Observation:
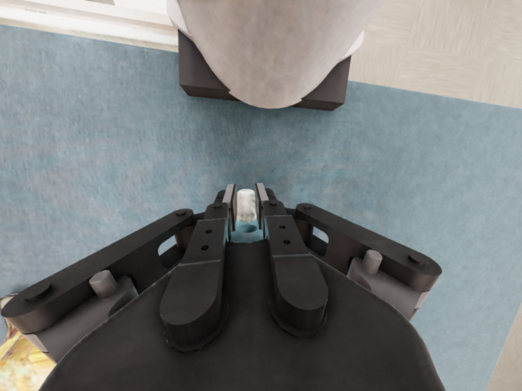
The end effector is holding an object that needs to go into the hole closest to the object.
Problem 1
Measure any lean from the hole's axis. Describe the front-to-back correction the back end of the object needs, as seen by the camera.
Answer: Leaning away from the camera

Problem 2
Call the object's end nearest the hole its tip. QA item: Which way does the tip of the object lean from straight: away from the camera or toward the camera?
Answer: The tip leans 9° away from the camera.
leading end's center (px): x=246, y=217
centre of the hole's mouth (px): x=246, y=228
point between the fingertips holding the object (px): x=245, y=197
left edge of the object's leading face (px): x=236, y=218
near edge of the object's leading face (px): x=246, y=222
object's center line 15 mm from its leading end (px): x=246, y=200
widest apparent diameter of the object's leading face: 20 px
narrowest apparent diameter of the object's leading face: 9 px
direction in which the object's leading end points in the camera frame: [-0.01, 0.94, 0.33]

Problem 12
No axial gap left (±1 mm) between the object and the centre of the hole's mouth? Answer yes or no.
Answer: no
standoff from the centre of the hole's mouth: 9.0 mm
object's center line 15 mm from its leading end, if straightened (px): x=246, y=200
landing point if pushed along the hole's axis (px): x=246, y=228
